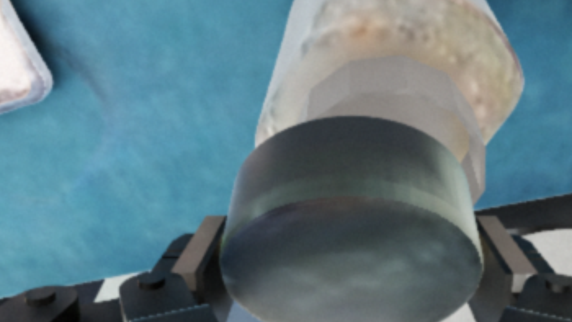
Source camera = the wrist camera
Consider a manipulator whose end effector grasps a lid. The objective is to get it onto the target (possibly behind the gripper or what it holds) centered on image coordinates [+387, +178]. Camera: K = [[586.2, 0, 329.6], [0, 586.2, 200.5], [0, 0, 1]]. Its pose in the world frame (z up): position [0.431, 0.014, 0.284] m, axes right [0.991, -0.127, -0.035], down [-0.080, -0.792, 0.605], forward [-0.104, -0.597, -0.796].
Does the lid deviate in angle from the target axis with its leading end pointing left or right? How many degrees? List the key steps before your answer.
Leading end at (350, 203)
20 mm back along its center line: (350, 267)
If it were straight, that would be at (349, 255)
The difference has a component of 0.2 px right
At about 4.22 px/mm, that's 0.2 / 4.22 = 0.0 mm
Its rear end leans asin(0.0 / 20) = 0° that way
So: 0 deg
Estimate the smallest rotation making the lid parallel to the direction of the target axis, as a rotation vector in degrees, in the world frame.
[-12, 1, 0]
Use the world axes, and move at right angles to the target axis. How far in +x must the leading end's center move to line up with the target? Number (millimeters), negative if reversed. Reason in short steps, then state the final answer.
Move right ≈ 10.0 mm, along [1.00, -0.06, 0.00]
Move away from the camera ≈ 0.7 mm, along [-0.06, -1.00, 0.00]
x: 10.0 × 1.0 + 0.7 × -0.06 = 10.0 mm
So: 10.0
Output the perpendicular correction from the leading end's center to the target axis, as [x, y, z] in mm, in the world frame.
[10.0, -1.3, 0.0]
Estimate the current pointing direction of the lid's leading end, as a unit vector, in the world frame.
[0.01, 0.21, -0.98]
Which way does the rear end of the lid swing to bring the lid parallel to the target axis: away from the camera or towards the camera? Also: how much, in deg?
towards, 12 deg
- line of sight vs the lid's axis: 49 deg
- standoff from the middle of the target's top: 11.8 mm
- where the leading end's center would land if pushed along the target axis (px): (350, 177)
